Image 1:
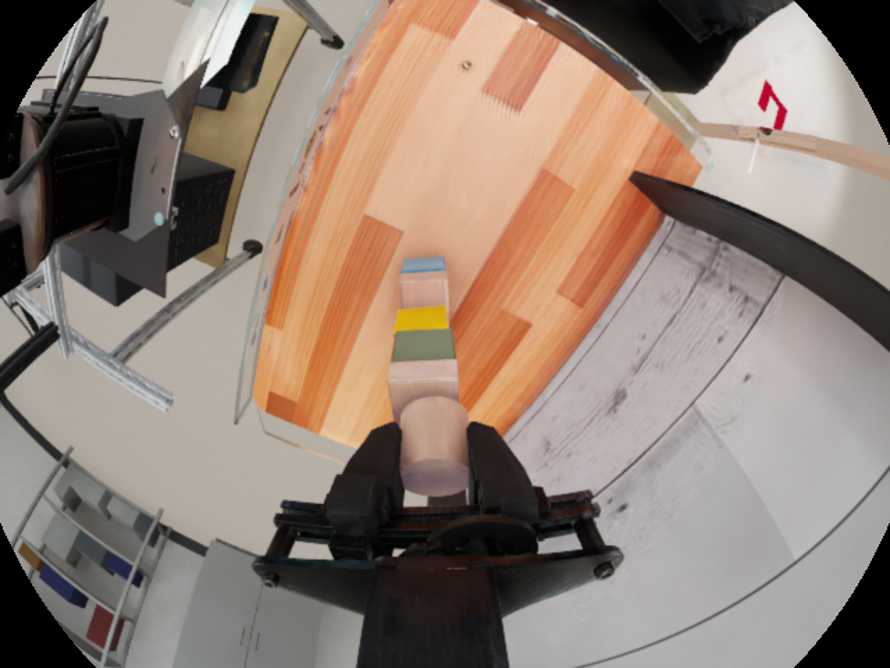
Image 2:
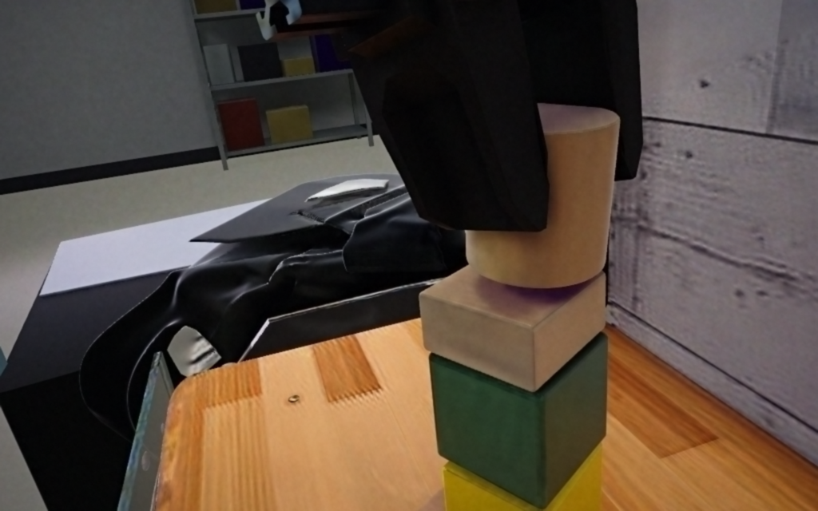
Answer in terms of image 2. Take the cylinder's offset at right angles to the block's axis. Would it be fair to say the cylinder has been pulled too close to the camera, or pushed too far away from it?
pushed
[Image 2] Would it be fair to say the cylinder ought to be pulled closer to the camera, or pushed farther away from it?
pulled
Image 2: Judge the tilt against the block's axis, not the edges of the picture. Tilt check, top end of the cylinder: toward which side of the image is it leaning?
Right
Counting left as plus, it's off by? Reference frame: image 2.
-4.9 mm
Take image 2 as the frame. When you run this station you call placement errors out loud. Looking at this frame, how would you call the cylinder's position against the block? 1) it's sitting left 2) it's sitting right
2
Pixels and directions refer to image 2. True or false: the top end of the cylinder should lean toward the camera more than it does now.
False
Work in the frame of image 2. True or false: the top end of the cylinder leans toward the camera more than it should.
True
